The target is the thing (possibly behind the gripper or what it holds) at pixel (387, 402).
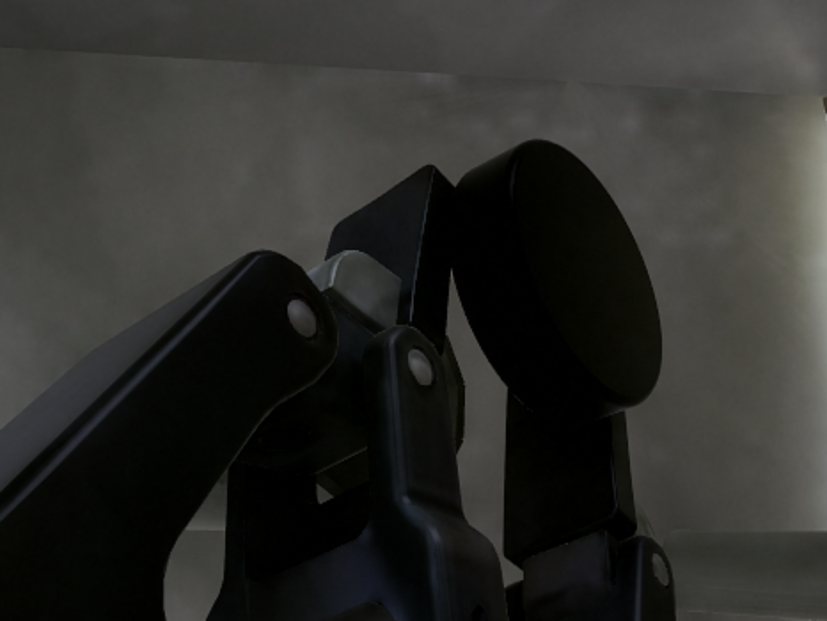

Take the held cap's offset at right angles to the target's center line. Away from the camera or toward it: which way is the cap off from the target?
away
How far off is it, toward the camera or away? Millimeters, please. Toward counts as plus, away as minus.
-10 mm
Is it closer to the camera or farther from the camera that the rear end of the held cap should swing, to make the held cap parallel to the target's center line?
closer
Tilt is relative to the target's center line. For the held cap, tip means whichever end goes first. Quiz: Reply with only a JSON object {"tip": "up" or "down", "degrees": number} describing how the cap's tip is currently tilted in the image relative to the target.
{"tip": "down", "degrees": 11}
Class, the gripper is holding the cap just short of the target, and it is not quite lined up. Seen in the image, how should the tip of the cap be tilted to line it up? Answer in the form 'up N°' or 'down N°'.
up 11°
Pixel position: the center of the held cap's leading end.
[533, 293]
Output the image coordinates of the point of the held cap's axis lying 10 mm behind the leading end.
[584, 271]
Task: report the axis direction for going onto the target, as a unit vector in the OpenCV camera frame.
[-0.75, 0.18, 0.63]
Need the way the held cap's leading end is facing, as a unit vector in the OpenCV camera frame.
[-0.81, 0.37, 0.46]
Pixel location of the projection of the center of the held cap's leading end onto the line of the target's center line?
[505, 388]
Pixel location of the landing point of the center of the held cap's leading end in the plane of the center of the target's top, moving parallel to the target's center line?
[418, 316]
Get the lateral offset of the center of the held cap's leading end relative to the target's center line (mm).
18
